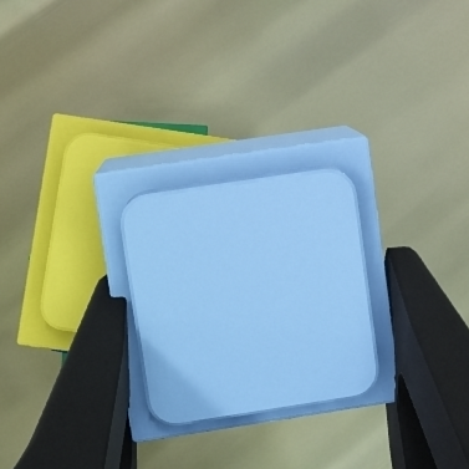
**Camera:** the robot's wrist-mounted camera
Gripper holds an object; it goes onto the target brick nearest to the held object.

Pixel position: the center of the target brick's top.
(152, 240)
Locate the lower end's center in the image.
(243, 262)
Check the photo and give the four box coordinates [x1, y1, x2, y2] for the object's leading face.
[103, 124, 378, 398]
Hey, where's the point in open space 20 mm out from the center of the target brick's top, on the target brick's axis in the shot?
(155, 229)
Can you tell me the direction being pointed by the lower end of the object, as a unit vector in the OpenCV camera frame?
[-0.10, -0.10, 0.99]
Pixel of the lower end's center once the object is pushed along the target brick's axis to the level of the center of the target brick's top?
(239, 263)
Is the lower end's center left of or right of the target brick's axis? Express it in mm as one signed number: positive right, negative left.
+11.7
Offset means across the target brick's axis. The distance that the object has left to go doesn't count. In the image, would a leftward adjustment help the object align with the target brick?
Yes
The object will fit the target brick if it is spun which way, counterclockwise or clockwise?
clockwise
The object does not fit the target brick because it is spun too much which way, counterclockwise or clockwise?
counterclockwise
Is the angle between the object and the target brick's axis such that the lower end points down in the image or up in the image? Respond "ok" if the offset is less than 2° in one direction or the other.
Up
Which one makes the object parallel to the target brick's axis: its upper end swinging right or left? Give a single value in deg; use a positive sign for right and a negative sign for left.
+2.4
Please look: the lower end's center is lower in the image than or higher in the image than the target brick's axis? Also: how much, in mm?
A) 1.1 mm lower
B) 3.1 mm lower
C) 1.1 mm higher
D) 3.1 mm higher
B
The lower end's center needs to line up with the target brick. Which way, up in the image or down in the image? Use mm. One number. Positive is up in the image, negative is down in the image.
+3.1
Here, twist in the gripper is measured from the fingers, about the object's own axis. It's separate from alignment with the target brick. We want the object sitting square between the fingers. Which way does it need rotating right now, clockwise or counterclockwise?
It needs rotating clockwise, by 6.0°.
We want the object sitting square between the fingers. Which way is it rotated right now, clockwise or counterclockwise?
Right now it's rotated counterclockwise, by 6.0°.
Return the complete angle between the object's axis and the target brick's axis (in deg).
12.8°
